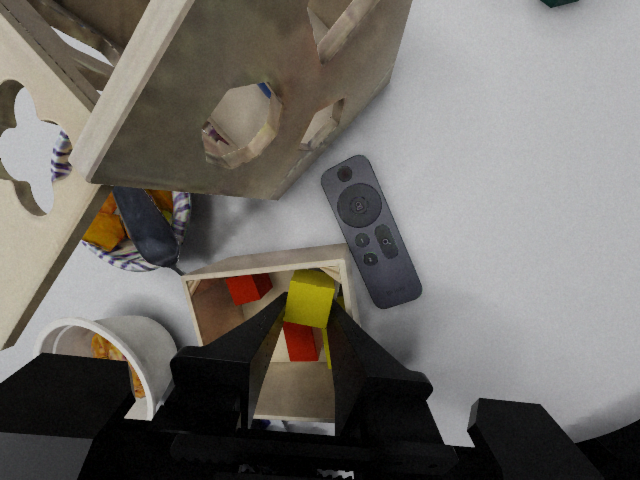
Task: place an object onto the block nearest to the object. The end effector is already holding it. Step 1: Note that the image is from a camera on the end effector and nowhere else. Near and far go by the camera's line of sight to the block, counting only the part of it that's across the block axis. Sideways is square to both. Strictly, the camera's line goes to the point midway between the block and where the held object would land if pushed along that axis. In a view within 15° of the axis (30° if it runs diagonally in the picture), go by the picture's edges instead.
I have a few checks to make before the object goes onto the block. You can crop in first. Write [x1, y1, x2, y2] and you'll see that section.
[280, 240, 380, 340]
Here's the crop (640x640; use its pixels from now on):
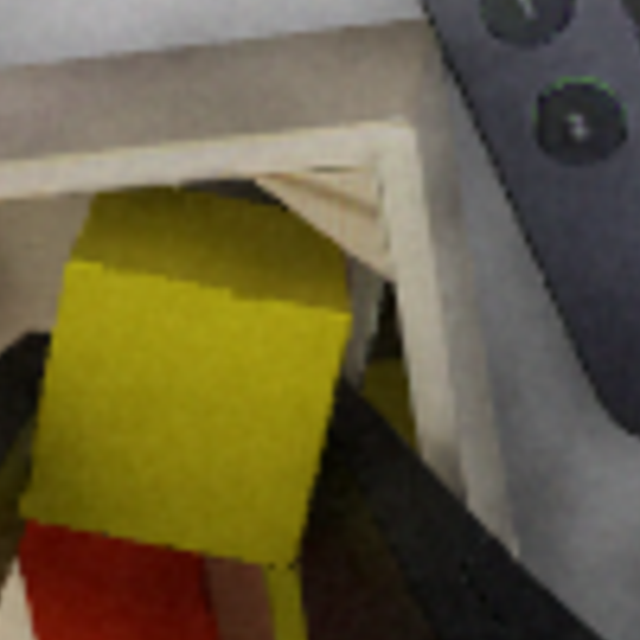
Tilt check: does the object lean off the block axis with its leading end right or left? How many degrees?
left, 9.0°
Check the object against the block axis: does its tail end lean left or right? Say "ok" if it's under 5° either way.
right
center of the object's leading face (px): (199, 305)
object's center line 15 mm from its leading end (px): (190, 363)
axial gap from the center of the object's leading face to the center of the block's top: 13.0 mm
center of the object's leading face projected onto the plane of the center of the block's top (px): (221, 265)
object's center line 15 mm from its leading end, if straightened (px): (168, 359)
